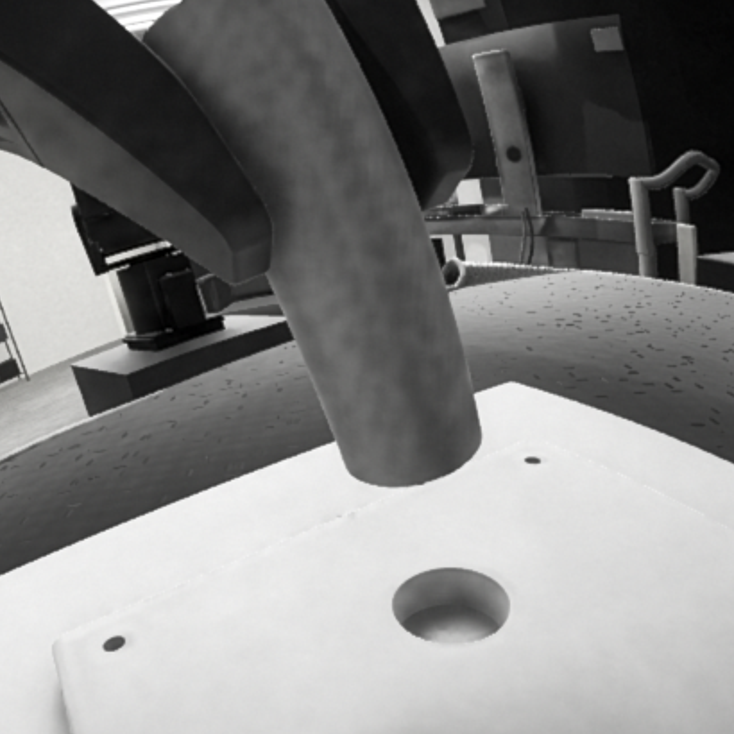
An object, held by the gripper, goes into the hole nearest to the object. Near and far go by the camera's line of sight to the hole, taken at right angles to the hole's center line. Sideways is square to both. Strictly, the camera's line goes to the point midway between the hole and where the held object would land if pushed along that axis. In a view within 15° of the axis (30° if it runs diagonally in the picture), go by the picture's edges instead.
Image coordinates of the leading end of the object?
[413, 447]

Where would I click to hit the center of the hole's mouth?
[451, 602]

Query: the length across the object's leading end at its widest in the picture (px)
141 px

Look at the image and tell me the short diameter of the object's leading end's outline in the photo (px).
74 px

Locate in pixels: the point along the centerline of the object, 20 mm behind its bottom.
[357, 277]

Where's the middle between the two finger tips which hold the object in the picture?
[367, 219]

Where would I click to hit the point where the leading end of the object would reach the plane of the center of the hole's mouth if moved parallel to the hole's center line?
[421, 626]

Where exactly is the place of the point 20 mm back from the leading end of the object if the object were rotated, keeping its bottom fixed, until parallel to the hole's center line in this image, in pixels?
[388, 267]

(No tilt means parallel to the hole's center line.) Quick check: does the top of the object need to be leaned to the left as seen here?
No.

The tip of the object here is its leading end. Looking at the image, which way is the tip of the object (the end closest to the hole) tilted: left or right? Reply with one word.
right

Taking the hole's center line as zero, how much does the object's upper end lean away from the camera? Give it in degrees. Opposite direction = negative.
-8

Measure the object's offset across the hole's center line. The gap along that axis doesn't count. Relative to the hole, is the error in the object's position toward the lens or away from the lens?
Toward the lens

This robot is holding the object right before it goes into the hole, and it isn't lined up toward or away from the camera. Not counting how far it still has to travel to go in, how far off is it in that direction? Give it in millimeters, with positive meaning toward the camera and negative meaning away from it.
+5.3 mm
